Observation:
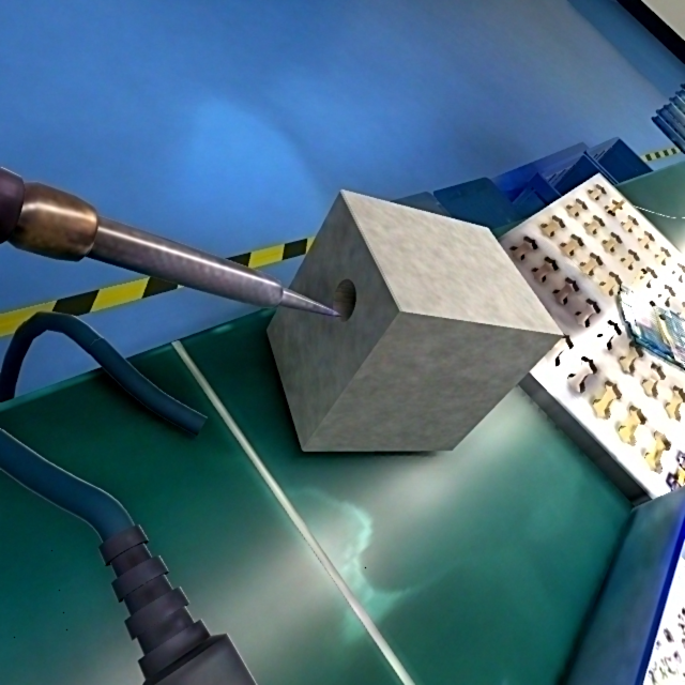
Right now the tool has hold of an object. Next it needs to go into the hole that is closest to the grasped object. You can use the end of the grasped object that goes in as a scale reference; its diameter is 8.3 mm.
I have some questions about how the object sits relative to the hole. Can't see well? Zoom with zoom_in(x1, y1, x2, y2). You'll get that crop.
zoom_in(230, 240, 380, 390)
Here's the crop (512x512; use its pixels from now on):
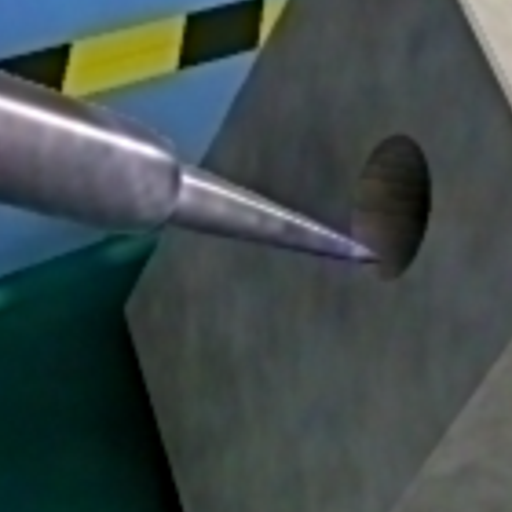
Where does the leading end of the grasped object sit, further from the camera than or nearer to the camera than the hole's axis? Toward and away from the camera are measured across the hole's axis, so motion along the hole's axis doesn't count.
nearer
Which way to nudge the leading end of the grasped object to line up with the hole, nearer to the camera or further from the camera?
further
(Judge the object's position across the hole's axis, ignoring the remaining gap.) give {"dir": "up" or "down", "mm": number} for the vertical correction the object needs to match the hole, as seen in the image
{"dir": "up", "mm": 4}
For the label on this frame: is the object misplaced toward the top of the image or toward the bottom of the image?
Bottom
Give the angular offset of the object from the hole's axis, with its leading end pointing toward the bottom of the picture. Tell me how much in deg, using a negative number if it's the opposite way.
7.8
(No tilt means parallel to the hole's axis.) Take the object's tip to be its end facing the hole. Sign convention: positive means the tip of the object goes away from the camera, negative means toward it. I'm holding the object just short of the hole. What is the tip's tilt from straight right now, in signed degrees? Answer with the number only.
9.8
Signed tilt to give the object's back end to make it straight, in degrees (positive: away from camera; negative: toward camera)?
+9.8°
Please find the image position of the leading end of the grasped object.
(378, 259)
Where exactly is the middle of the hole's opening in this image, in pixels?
(390, 208)
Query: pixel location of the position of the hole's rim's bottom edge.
(379, 282)
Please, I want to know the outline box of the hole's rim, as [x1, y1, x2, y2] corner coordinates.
[351, 134, 430, 281]
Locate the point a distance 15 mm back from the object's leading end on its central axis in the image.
(226, 210)
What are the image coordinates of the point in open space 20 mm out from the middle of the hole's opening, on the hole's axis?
(157, 173)
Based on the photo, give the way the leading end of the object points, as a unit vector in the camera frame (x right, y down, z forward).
[0.72, 0.20, 0.66]
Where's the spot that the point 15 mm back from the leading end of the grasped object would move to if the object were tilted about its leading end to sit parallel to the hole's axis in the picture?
(202, 235)
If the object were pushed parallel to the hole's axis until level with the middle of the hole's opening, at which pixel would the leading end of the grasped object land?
(399, 262)
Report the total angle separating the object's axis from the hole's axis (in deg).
12.5 deg
